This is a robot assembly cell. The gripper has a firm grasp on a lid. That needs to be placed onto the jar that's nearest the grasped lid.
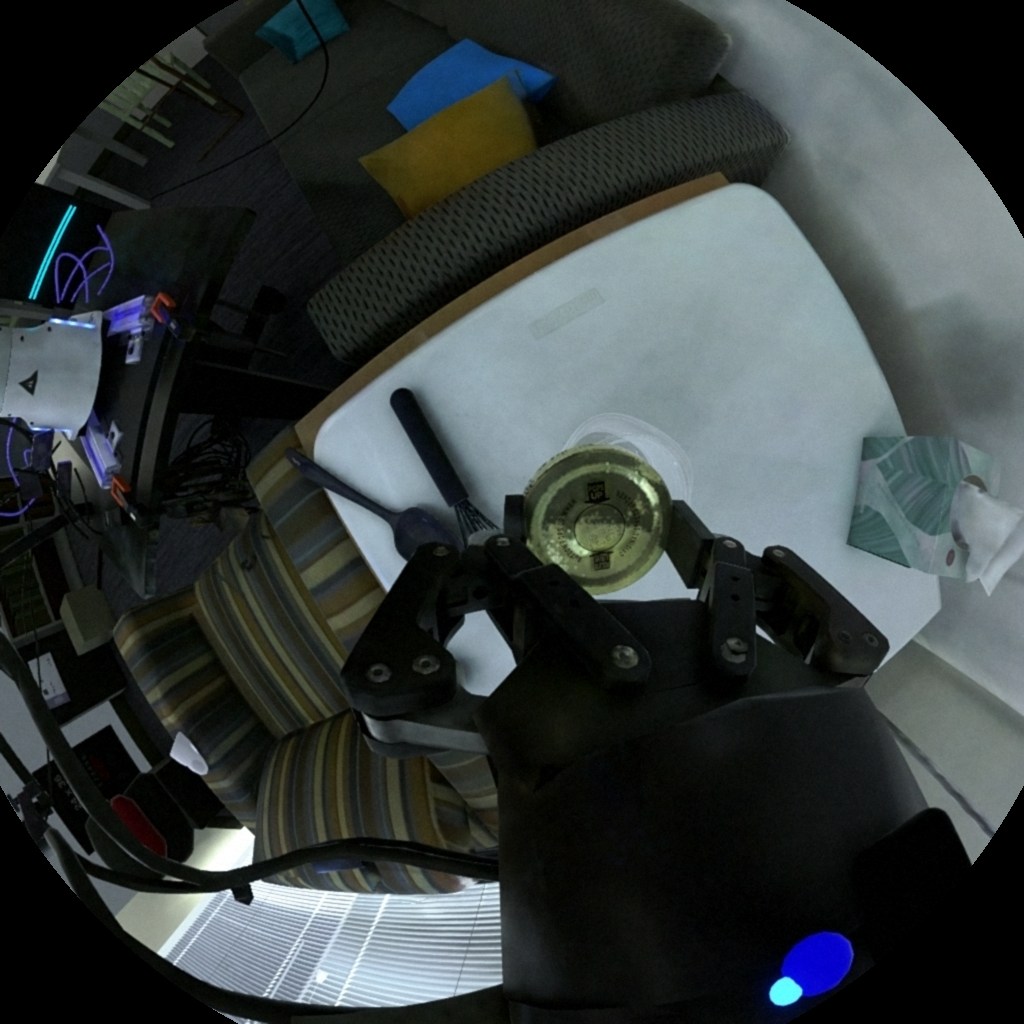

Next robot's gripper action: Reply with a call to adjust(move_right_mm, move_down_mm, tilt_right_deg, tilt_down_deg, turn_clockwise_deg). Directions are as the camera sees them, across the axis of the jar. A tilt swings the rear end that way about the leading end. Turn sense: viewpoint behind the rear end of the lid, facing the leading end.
adjust(20.1, -7.3, -8, -13, 0)
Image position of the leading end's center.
(594, 518)
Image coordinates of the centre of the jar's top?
(633, 497)
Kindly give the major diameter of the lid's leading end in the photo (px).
151
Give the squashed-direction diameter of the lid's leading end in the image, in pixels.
137
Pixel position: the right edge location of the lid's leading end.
(665, 515)
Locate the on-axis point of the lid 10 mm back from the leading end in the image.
(598, 527)
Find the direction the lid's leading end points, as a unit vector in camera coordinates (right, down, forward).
[-0.01, -0.37, 0.93]
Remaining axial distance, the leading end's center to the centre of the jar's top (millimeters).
Unclear when looking along the axis: probably 12 to 32 mm. A look from the side would help.
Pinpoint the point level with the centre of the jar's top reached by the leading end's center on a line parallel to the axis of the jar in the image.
(591, 511)
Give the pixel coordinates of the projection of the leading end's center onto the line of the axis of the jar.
(640, 502)
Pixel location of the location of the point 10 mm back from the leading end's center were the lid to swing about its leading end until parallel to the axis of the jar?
(595, 522)
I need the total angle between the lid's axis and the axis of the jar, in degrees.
16
